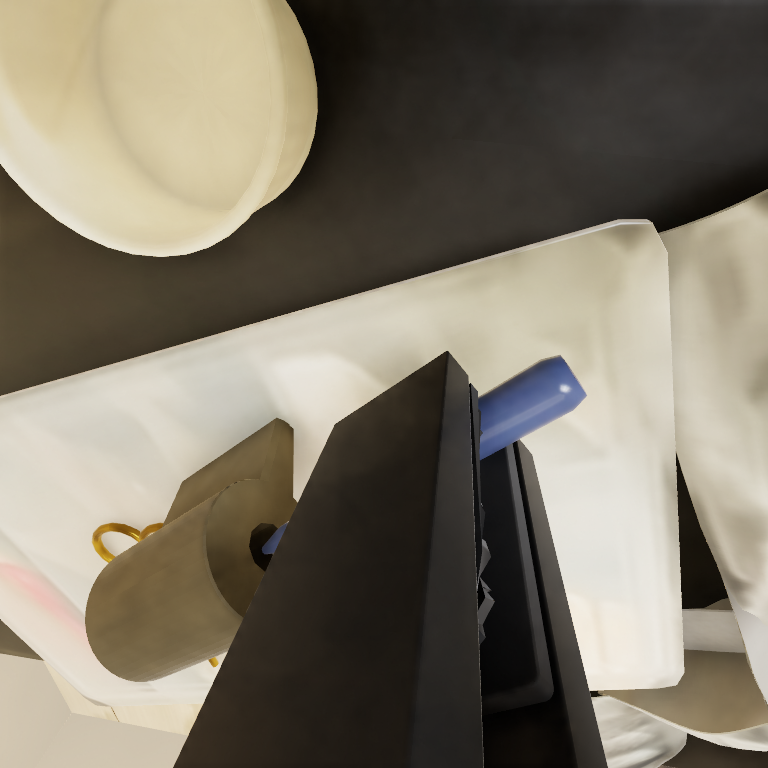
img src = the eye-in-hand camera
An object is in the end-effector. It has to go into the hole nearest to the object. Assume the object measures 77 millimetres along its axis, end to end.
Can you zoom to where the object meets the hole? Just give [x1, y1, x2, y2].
[210, 490, 330, 610]
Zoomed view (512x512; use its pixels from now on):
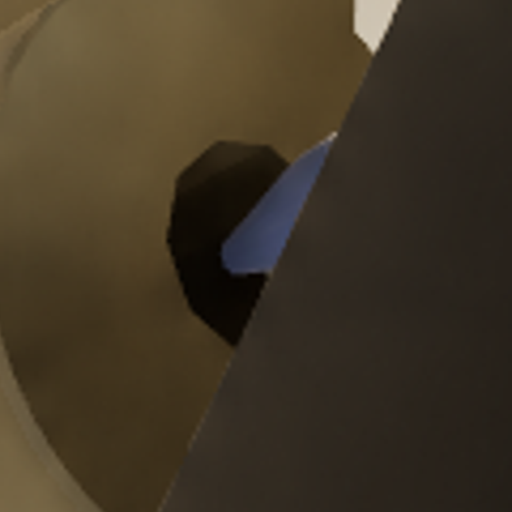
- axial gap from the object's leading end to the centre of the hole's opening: 2 mm

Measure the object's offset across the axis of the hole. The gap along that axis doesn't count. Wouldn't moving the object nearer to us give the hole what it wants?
No

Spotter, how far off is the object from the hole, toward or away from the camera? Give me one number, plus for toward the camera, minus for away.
+4 mm
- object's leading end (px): [235, 256]

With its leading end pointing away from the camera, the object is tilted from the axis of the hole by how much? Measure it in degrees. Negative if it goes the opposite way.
+1
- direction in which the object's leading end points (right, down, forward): [-0.76, 0.52, 0.39]
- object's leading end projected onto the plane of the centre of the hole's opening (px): [211, 269]
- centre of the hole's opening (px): [255, 245]
